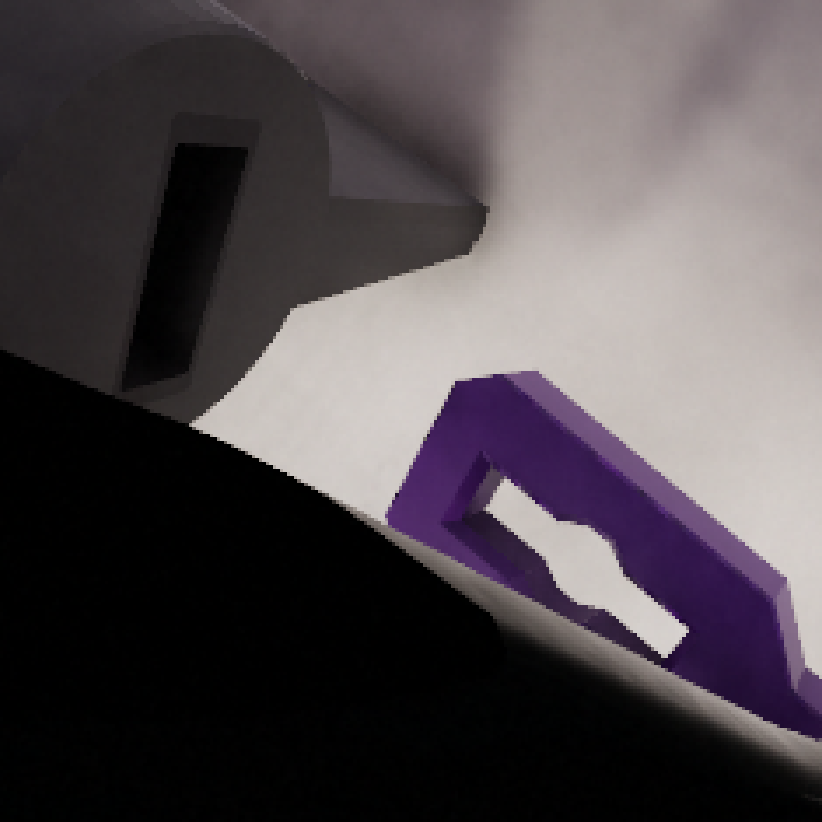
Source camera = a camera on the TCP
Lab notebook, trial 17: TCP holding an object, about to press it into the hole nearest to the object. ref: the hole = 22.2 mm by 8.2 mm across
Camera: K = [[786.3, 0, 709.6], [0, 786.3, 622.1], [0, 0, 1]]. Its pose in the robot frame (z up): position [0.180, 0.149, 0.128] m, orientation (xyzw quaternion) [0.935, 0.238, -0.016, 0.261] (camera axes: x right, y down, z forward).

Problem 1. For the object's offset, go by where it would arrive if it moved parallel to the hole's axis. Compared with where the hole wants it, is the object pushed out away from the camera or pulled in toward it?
Pulled in
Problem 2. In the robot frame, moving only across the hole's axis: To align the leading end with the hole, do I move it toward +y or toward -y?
-y
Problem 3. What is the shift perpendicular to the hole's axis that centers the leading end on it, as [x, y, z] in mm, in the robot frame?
[-0.2, -1.7, -3.5]
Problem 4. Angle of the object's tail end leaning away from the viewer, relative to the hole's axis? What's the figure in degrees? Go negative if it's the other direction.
-9
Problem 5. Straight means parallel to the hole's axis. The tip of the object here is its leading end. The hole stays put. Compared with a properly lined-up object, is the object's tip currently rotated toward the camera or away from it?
The tip is rotated 9° away from the camera.
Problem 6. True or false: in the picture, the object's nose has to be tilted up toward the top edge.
False
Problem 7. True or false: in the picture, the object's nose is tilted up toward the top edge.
True
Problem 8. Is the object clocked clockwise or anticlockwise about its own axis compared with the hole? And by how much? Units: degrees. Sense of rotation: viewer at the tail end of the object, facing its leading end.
clockwise, 2°
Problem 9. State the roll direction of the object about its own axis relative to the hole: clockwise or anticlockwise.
clockwise
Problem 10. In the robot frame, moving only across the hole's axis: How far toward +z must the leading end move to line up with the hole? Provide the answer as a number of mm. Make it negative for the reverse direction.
-3.5
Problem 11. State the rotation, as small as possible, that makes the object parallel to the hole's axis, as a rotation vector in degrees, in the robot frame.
[1, 10, 1]
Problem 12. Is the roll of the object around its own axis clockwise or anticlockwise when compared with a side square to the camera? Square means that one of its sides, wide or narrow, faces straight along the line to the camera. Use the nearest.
anticlockwise
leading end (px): (437, 446)
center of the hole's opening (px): (182, 273)
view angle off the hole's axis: 60°
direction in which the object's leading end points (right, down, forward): [-0.77, -0.64, -0.01]
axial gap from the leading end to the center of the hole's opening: 25.7 mm
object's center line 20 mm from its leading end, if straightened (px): (634, 577)
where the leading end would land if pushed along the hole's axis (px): (154, 258)
